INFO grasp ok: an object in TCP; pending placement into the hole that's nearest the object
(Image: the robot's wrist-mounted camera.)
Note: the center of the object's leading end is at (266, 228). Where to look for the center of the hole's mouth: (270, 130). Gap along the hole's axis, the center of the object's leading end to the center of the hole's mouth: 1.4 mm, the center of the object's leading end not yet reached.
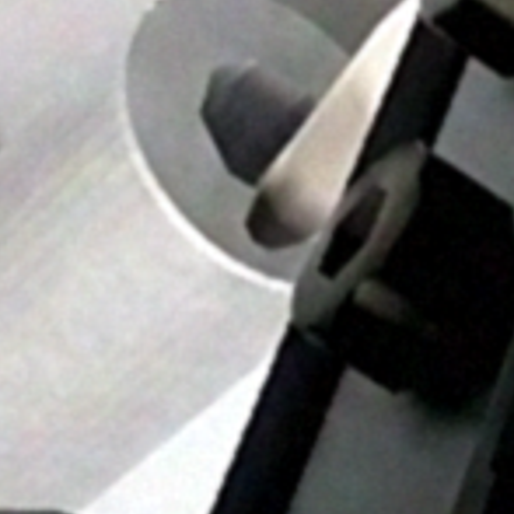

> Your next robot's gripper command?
Shift the object 3.9 mm toward the top of the picture and 7.0 mm further from the camera. Then slide it straight in.
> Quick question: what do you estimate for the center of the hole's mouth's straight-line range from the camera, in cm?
14.5 cm
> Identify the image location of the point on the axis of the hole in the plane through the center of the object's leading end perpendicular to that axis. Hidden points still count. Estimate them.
(285, 117)
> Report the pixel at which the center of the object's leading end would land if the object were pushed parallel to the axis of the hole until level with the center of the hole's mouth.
(250, 241)
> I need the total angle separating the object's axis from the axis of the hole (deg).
1 degree
